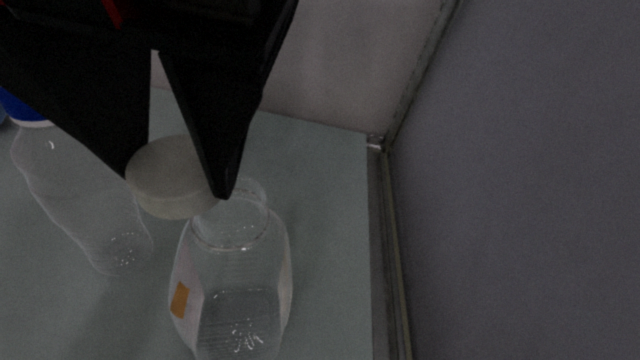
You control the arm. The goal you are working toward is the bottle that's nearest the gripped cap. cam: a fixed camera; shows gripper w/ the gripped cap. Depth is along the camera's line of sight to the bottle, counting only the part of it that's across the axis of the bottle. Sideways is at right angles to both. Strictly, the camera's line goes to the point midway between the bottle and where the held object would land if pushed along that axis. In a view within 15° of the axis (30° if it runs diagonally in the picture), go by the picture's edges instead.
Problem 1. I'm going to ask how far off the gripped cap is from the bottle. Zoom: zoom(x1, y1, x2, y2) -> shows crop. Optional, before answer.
zoom(0, 20, 330, 350)
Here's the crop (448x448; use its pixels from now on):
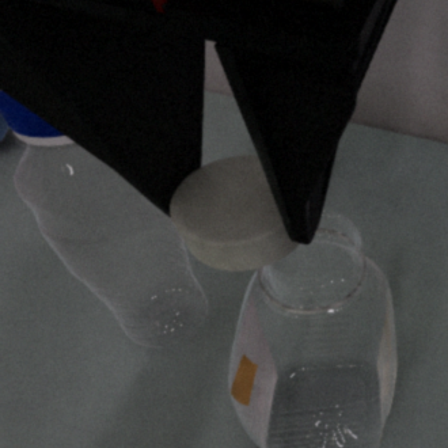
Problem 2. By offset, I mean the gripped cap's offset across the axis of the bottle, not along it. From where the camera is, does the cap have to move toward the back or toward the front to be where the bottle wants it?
front
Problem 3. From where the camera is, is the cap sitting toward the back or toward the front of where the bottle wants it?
back
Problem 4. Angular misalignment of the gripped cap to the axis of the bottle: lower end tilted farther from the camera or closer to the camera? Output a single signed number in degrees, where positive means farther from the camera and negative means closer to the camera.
4
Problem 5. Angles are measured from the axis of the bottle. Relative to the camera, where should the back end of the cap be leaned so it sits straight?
Away from the camera
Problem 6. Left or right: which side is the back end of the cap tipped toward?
Left
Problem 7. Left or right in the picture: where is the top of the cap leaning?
Left
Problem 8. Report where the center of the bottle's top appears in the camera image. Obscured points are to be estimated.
(311, 241)
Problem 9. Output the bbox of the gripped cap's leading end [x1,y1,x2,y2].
[185, 182, 310, 271]
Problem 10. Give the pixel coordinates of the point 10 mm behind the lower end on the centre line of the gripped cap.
(244, 205)
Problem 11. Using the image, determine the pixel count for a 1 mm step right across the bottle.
2.7
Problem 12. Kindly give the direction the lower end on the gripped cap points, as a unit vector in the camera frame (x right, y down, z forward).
[-0.15, 0.64, 0.76]
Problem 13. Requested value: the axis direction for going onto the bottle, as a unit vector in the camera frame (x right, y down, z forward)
[-0.18, 0.70, 0.69]
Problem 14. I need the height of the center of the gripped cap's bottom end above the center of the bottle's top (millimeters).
2.9
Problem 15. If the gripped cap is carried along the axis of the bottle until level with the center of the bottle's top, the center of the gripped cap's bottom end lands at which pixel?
(252, 227)
